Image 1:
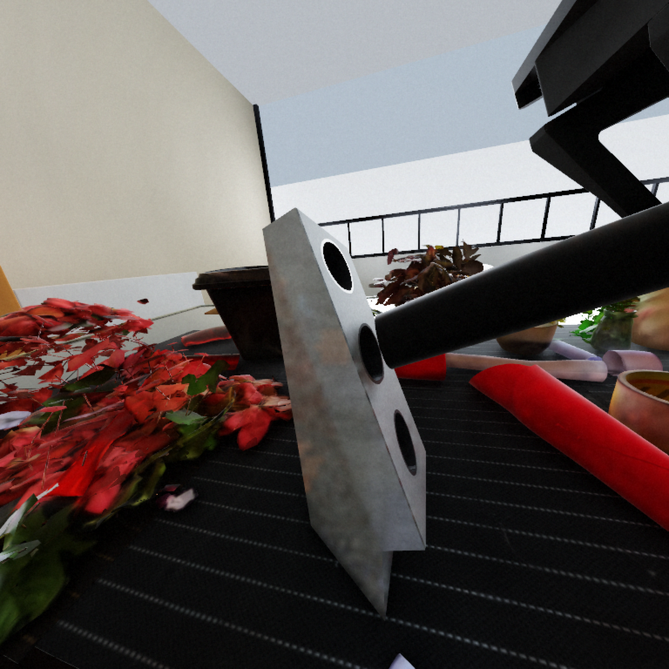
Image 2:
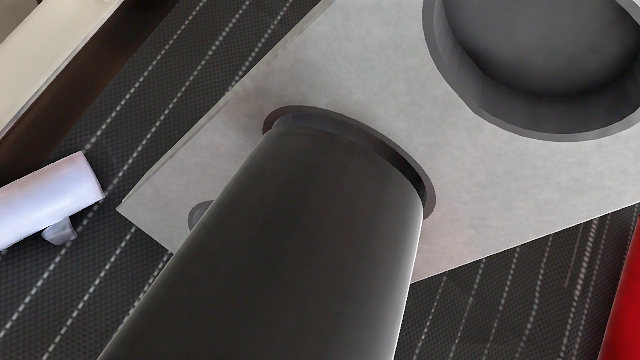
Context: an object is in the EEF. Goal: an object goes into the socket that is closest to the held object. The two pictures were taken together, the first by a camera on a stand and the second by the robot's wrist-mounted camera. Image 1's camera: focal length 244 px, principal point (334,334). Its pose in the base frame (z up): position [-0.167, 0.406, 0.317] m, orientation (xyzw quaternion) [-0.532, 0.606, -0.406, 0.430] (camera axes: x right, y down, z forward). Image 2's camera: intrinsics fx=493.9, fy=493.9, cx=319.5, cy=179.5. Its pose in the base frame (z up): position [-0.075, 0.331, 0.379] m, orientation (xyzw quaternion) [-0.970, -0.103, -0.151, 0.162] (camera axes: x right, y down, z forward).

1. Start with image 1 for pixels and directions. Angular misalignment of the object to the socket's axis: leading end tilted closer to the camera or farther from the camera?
Farther
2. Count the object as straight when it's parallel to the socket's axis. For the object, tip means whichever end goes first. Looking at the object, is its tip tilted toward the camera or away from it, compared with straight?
away
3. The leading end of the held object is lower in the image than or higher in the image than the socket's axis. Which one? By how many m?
Higher, 0.0035 m
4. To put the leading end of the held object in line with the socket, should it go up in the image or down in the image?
Down
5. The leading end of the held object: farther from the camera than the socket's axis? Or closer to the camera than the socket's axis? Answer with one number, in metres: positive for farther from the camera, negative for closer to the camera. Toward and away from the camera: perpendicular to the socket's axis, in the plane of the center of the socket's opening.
-0.0022
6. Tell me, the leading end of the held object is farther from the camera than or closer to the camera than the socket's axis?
Closer
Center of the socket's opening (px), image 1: (371,351)
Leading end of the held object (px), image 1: (384,341)
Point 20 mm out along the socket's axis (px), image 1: (404,340)
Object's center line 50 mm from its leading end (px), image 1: (480,307)
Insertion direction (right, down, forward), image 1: [-0.87, 0.34, 0.36]
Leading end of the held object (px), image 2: (341,183)
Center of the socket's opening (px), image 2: (346,170)
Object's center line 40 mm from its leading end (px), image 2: (280,317)
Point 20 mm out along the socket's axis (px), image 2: (324,223)
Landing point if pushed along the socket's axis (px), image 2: (350,160)
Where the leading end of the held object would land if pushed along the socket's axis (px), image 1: (368,346)
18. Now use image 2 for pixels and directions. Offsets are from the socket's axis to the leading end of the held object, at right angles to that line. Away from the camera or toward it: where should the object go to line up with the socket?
Away from it
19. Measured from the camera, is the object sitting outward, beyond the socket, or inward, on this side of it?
Inward
